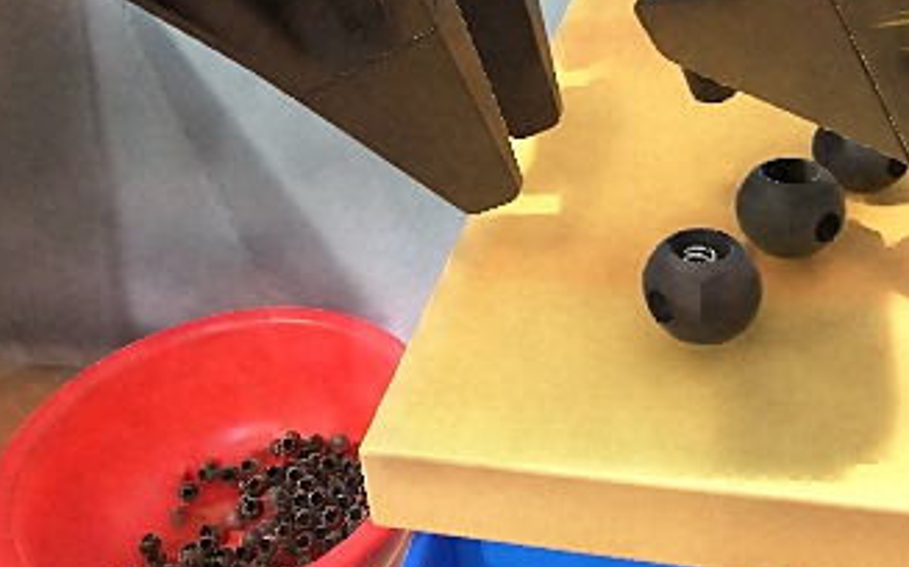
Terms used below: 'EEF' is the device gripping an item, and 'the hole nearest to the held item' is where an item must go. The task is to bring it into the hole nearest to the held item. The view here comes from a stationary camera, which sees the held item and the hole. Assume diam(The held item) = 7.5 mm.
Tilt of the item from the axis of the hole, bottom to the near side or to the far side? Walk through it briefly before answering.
If it were straight, the item would be seen about 68° from end-on
It's seen about 48° from end-on
Its upper end leans 68 - 48 = 20° to the near side, so its bottom points to the far side
Answer: far side
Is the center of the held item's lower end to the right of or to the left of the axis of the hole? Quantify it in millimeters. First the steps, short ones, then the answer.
Bottom at (717, 87), hole at (700, 245)
Gap along the axis ≈ 22.5 mm
Pushed straight in, it lands at (718, 218)
Its miss has a component of 18.8 px right
Scale that way ≈ 6.76 px/mm
Offset = 18.8 / 6.76 = 2.8 mm
Answer: 2.8 mm right
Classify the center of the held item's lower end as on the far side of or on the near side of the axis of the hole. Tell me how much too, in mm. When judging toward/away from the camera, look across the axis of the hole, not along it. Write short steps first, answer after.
Bottom at (717, 87), hole at (700, 245)
Gap along the axis ≈ 22.5 mm
Pushed straight in, it lands at (718, 218)
Its miss has a component of 26.6 px to the far side
Scale that way ≈ 3.27 px/mm
Offset = 26.6 / 3.27 = 8.1 mm
Answer: 8.1 mm to the far side
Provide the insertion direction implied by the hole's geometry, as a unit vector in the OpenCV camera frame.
[0.13, 0.92, 0.38]
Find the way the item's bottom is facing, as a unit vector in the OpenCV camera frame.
[0.45, 0.68, 0.57]
